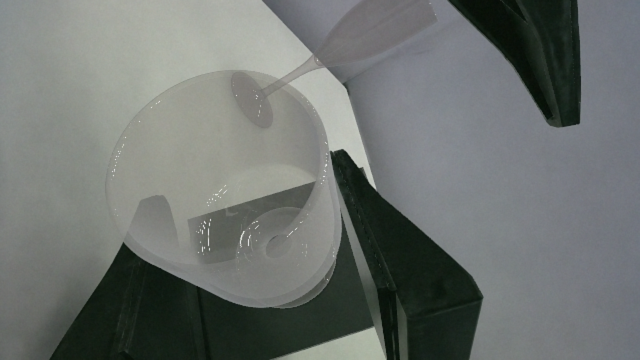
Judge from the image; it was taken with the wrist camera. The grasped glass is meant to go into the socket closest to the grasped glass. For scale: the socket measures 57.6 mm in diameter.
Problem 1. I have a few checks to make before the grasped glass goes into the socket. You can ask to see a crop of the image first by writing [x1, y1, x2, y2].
[190, 120, 430, 360]
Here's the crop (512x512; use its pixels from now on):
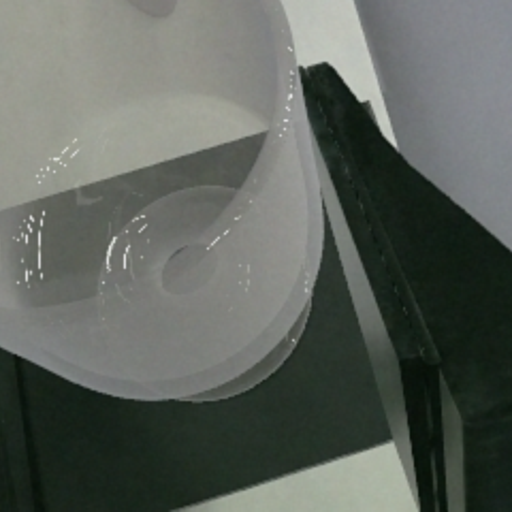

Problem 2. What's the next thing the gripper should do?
Tilt the grasped glass's back end 3 degrees to the right and 3 degrees toward the bottom of the picture, pivoting on its leading end. Shift the grasped glass 2.0 mm to the left and 3.0 mm toward the top of the picture. Then push it straight in.

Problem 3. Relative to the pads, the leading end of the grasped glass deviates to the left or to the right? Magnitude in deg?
Right, 2 degrees
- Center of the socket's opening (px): (206, 292)
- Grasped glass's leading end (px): (205, 290)
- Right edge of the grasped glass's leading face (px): (312, 287)
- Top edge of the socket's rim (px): (210, 194)
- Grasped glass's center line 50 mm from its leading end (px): (159, 228)
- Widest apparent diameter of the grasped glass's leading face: 218 px
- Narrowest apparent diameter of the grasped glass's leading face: 203 px
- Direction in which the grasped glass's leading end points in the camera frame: [0.11, 0.43, 0.90]

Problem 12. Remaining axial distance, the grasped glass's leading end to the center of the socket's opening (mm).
Can't tell exactly when looking along the axis: probably 0 to 24 mm. A side view would help.
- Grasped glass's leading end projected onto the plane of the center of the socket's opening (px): (213, 303)
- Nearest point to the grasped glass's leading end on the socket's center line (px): (198, 279)
